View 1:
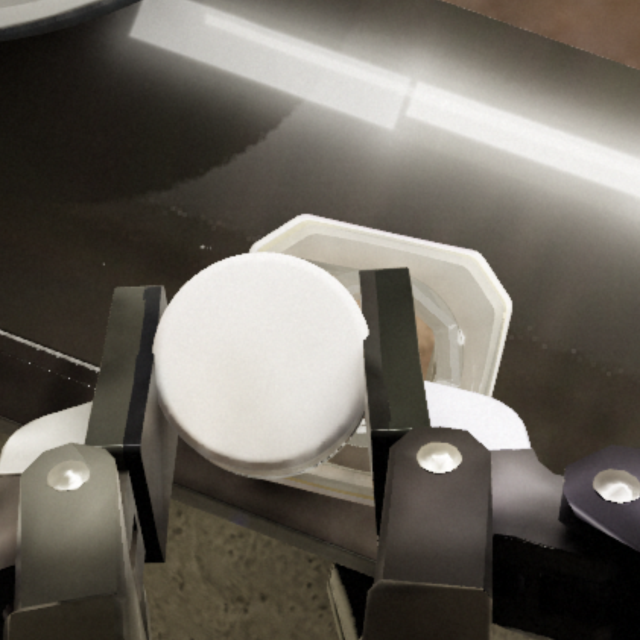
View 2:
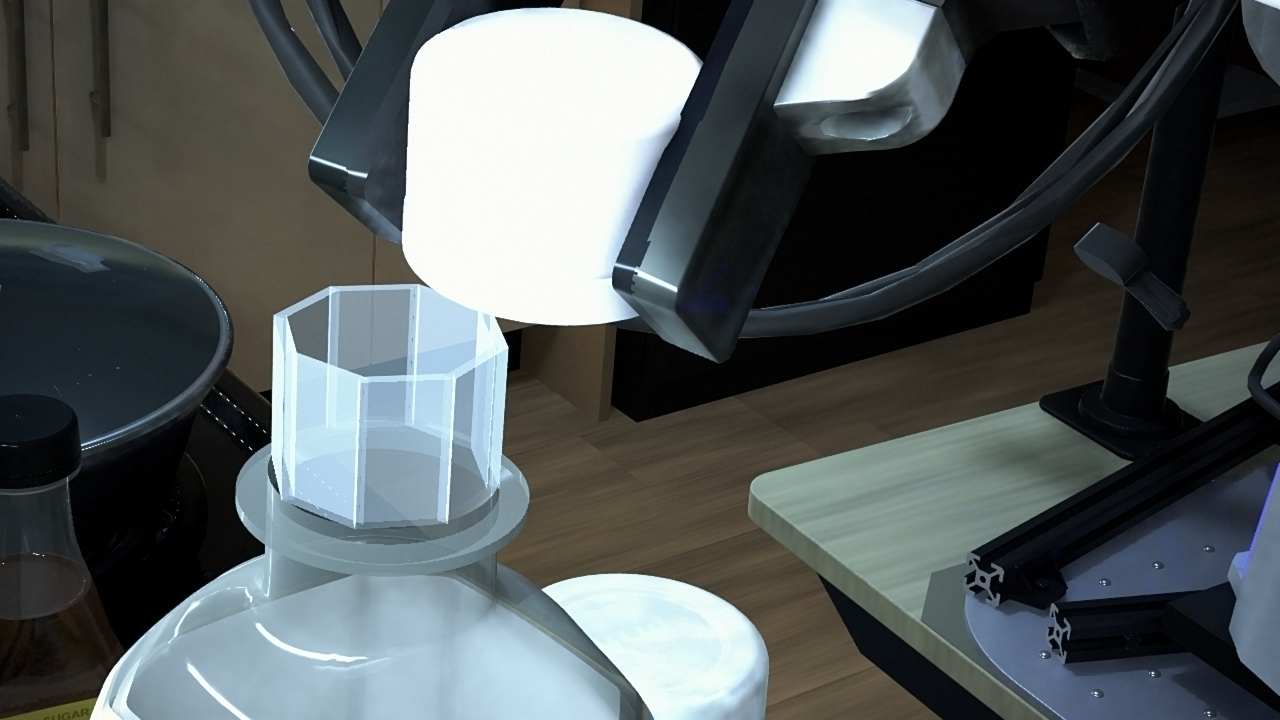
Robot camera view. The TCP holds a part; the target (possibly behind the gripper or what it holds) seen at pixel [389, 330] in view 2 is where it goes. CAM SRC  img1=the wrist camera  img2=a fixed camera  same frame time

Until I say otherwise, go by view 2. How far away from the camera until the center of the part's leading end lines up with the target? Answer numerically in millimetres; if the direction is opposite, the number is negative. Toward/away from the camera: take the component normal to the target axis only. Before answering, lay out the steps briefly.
Leading end at (554, 248), target at (389, 330)
Gap along the axis ≈ 14.6 mm
Pushed straight on, it lands at (545, 373)
Its miss has a component of 35.1 px nearer to the camera
Scale that way ≈ 4.05 px/mm
Offset = 35.1 / 4.05 = 8.7 mm
Final answer: 8.7
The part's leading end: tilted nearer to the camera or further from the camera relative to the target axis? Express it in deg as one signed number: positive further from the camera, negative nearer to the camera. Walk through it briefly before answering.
If it were straight, the part would be seen about 66° from end-on
It's seen about 60° from end-on
Its back end leans 66 - 60 = 6° nearer to the camera, so its leading end points further from the camera
Final answer: 6
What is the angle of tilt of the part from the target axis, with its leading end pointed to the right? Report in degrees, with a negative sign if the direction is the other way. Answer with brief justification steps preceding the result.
Leading end at (554, 248)
20 mm back along its center line: (565, 76)
If it were straight, that would be at (565, 68)
The difference has a component of 0.9 px to the left
At about 9.9 px/mm, that's 0.9 / 9.9 = 0.1 mm
Its back end leans asin(0.1 / 20) = 0° that way
Final answer: 0
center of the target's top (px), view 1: (384, 357)
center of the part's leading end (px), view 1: (269, 375)
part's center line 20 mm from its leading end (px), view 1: (260, 362)
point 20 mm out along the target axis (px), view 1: (397, 355)
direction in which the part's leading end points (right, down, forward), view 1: [0.08, 0.16, 0.98]
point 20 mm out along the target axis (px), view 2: (395, 161)
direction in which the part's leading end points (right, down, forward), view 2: [-0.08, 0.84, 0.53]
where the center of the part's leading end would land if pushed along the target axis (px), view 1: (270, 375)
